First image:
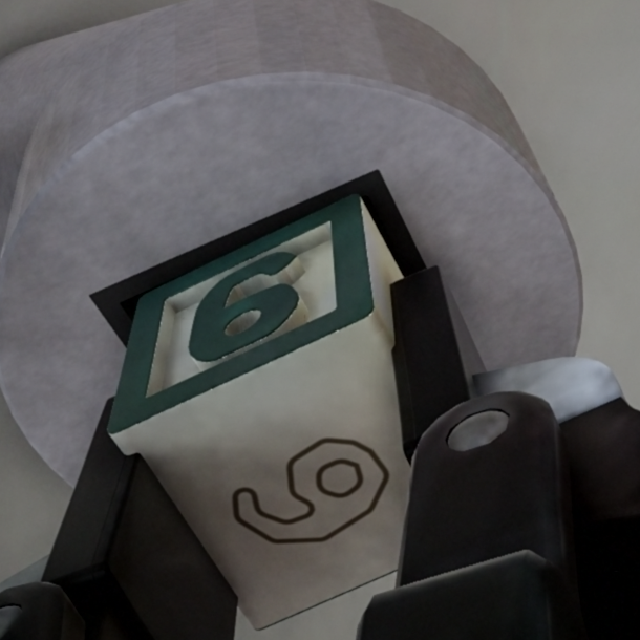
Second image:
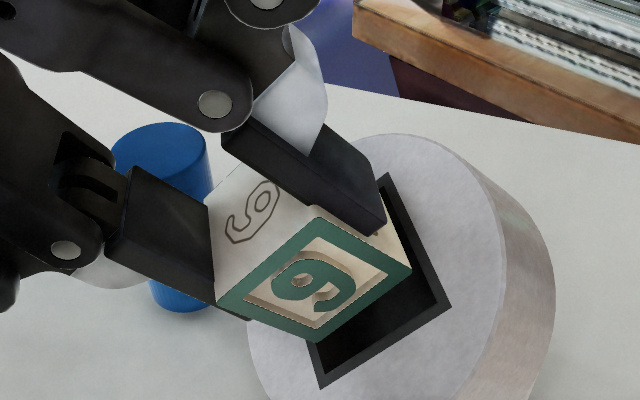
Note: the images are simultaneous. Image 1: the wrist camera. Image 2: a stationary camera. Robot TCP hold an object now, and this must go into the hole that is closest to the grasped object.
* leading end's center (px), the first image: (305, 341)
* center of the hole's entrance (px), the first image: (300, 348)
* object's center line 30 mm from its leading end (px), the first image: (311, 484)
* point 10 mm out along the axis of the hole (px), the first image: (307, 396)
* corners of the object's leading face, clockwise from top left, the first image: (136, 296), (358, 191), (462, 383), (258, 475)
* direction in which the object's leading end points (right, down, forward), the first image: [-0.12, -0.49, 0.86]
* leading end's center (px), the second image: (346, 257)
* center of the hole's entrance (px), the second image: (355, 277)
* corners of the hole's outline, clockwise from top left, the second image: (289, 257), (383, 185), (437, 302), (324, 374)
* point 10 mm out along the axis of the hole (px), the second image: (328, 268)
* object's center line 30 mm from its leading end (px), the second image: (252, 207)
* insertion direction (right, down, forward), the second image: [0.64, 0.31, 0.70]
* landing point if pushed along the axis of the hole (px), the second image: (356, 261)
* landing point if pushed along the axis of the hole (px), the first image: (303, 323)
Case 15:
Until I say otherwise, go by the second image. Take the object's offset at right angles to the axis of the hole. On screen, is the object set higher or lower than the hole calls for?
higher
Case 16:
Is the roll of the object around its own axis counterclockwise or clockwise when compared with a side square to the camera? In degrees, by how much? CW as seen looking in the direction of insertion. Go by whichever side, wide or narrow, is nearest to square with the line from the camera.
clockwise, 33°
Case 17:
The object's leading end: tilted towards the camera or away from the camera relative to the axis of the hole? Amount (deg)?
towards, 6°
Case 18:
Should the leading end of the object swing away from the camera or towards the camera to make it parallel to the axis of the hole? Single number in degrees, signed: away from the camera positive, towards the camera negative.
6
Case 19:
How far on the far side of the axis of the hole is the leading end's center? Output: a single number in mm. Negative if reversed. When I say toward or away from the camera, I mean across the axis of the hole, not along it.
1.3
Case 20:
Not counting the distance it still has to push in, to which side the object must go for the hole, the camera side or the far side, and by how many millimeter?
To the camera side, 1.3 mm.
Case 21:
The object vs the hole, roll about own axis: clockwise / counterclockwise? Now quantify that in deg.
counterclockwise, 2°
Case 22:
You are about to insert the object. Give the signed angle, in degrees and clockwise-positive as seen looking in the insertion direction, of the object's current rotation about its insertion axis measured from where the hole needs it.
-2°
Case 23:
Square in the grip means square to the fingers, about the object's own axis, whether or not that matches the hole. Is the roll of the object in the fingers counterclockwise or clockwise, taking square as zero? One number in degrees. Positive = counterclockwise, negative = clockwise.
2
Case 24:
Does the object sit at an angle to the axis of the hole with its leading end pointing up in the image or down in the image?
down
